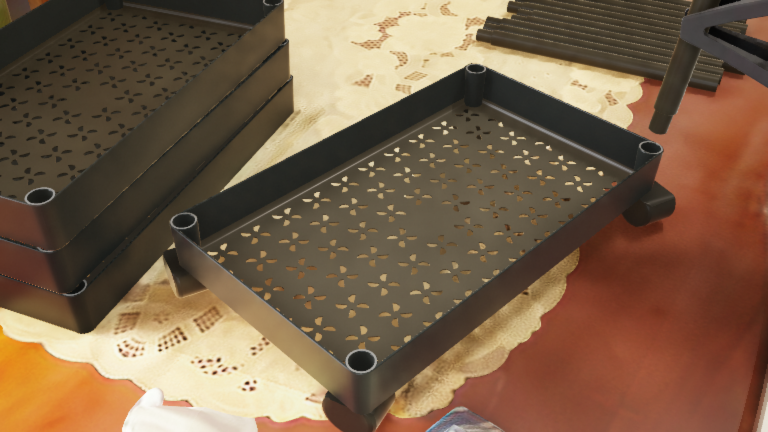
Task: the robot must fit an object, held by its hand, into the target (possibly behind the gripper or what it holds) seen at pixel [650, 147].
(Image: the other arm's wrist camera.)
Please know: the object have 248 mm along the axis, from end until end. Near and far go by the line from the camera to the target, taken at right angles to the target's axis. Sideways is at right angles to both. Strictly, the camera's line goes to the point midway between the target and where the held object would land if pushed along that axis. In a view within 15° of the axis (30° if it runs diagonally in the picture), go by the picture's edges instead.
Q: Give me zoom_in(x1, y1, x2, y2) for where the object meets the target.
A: zoom_in(590, 70, 690, 170)
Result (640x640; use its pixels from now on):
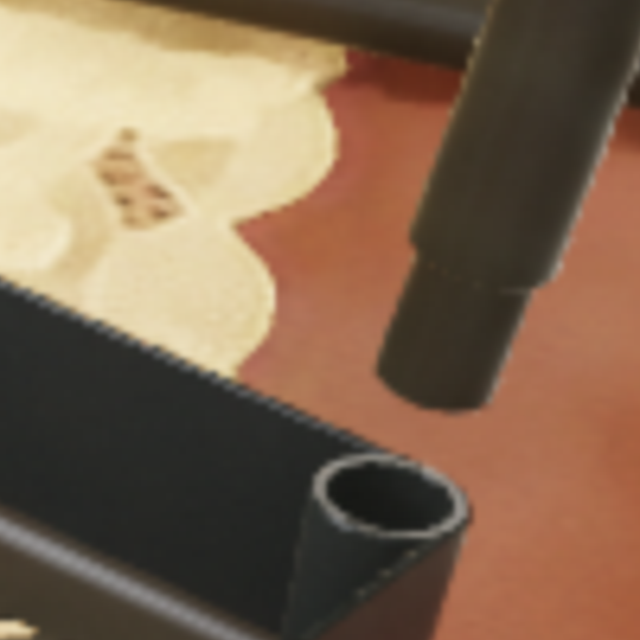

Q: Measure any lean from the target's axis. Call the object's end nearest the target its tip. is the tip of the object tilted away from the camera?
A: no

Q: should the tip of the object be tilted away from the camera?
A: yes

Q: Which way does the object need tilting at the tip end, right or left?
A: Right

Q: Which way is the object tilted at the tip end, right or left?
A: Left
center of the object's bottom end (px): (431, 384)
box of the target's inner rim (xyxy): [328, 463, 451, 530]
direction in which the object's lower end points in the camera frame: [-0.12, 0.79, 0.60]

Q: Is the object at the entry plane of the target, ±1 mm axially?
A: no
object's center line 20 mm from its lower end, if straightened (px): (470, 232)
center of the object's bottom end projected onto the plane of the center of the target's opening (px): (401, 506)
